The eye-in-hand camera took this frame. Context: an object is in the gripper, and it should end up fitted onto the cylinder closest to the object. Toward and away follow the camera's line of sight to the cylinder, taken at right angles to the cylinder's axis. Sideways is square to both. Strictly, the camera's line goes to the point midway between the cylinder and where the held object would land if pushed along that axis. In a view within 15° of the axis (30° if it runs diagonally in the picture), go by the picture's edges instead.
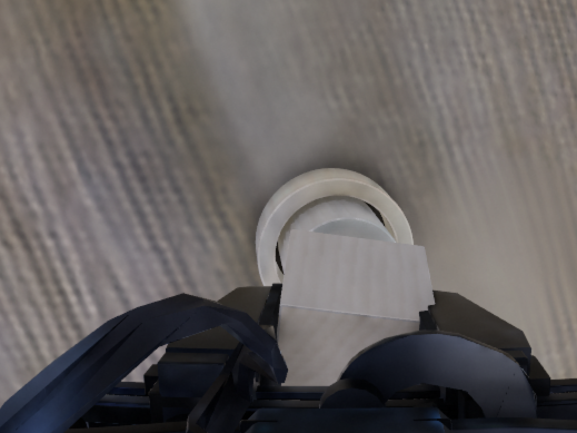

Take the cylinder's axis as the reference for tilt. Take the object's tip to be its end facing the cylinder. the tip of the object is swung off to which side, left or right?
right
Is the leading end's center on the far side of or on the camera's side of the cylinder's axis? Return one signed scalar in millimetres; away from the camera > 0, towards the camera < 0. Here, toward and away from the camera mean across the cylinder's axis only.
-0.8
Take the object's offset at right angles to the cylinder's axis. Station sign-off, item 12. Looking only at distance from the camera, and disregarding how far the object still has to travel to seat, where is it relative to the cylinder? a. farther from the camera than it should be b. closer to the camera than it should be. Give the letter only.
b
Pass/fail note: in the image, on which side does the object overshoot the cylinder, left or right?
Left
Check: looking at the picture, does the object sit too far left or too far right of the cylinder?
Too far left
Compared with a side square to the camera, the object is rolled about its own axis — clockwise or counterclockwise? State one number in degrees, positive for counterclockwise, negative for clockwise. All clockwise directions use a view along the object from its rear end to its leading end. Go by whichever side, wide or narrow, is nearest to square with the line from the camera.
-8.3
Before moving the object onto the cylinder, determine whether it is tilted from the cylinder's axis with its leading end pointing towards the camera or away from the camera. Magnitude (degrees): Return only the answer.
8.2 degrees towards
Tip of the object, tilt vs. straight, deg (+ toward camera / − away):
8.2°
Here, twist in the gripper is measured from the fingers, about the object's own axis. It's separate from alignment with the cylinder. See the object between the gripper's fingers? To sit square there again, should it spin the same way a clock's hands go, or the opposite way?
It should spin the opposite way to a clock's hands, by 8.7°.
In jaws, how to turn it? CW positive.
-8.7°
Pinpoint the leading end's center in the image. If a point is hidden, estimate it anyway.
(348, 293)
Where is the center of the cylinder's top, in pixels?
(346, 276)
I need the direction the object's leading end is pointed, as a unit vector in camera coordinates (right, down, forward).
[-0.10, -0.42, 0.90]
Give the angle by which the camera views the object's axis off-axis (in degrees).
32.9
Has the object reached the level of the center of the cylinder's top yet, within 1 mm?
No
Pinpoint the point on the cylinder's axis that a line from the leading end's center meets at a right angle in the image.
(355, 294)
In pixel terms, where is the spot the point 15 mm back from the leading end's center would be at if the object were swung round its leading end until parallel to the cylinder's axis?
(360, 318)
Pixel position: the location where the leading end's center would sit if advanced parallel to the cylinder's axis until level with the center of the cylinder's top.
(340, 275)
